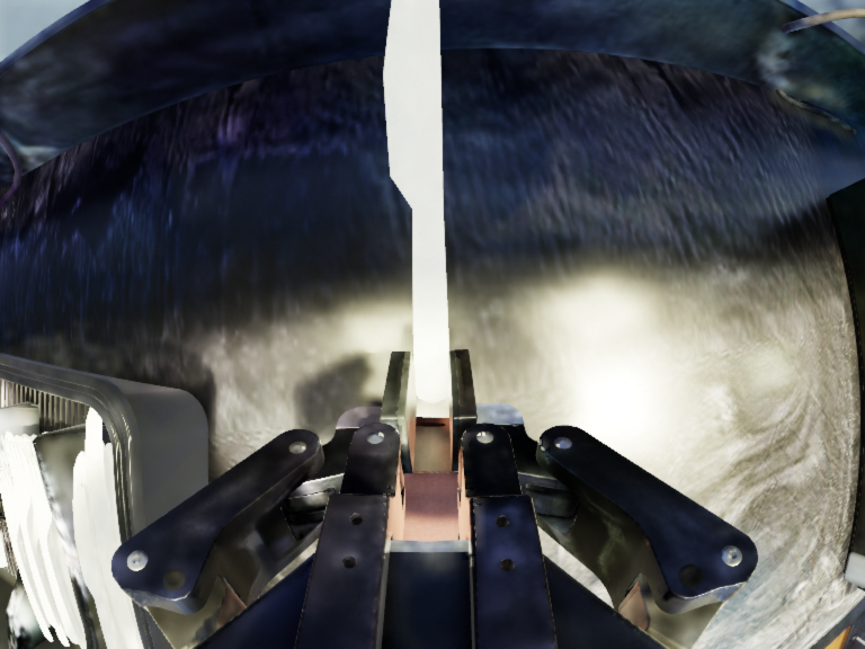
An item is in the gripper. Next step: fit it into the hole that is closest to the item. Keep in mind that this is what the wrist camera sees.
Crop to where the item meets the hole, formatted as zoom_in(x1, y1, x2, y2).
zoom_in(320, 310, 490, 480)
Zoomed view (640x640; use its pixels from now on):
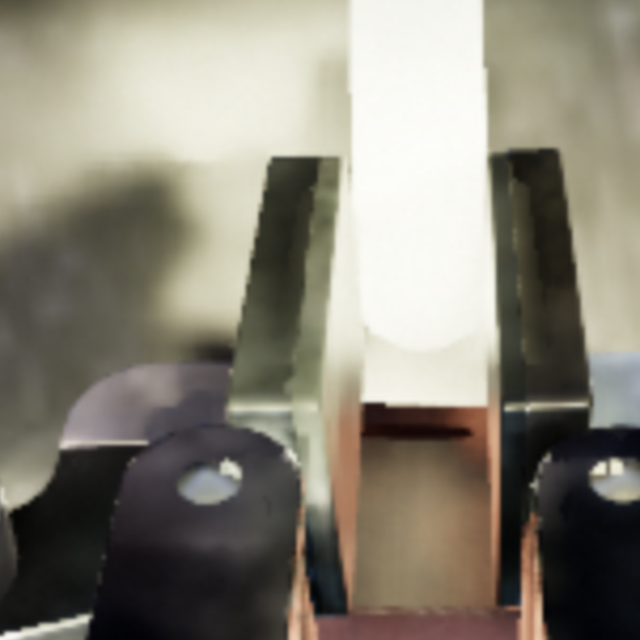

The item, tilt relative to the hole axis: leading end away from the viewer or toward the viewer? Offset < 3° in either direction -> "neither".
neither

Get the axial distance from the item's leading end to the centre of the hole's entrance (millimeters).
7.5 mm

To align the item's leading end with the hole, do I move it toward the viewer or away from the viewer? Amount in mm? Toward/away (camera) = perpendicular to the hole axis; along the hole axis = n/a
Toward, 4.1 mm

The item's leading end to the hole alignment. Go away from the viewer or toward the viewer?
Toward

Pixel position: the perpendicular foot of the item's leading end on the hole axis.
[408, 371]

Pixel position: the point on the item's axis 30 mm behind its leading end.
[411, 64]

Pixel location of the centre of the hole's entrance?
[405, 432]

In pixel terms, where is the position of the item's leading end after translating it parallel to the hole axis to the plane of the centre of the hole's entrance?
[422, 406]

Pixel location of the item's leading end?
[426, 346]

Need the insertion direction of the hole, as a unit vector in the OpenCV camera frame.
[-0.06, 0.90, 0.44]

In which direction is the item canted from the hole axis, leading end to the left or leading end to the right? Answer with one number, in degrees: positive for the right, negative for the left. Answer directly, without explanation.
+6

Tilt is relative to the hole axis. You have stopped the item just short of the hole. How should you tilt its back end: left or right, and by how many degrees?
Right, 6°
